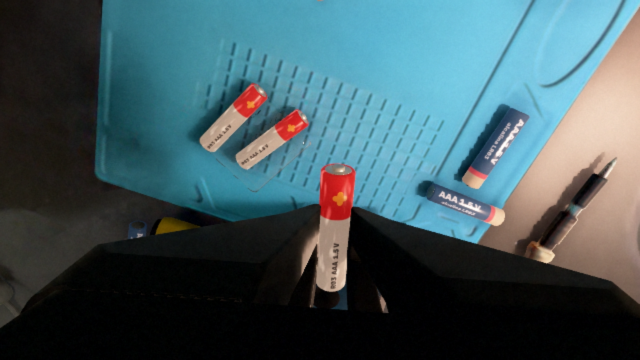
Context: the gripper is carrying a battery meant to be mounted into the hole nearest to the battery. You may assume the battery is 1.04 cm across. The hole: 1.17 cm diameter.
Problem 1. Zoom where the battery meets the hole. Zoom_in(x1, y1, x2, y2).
zoom_in(220, 170, 410, 360)
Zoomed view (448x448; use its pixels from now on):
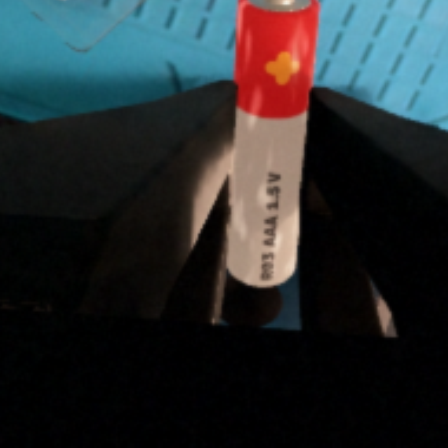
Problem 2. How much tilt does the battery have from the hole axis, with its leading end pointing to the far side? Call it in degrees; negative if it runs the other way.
0
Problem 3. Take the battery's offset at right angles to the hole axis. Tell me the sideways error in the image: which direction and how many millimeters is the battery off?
Right, 1.7 mm
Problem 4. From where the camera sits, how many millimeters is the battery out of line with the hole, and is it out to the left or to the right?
1.7 mm, to the right
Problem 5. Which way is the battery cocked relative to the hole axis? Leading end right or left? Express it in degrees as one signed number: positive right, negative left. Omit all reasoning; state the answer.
0
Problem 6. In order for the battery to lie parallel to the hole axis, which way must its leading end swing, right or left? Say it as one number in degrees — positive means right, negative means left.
0
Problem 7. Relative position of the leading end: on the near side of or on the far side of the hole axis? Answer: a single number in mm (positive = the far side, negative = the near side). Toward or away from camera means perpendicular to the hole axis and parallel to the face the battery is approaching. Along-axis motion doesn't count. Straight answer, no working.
-4.7
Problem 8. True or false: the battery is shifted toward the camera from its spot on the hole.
True
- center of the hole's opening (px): (246, 299)
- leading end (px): (260, 264)
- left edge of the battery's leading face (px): (225, 261)
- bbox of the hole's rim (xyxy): [210, 274, 283, 328]
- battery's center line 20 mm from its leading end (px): (268, 151)
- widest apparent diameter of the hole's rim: 73 px
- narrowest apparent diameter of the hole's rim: 54 px
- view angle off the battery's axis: 48°
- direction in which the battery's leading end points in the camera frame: [-0.04, 0.91, 0.41]
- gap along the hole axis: 11.8 mm
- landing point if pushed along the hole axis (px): (256, 323)
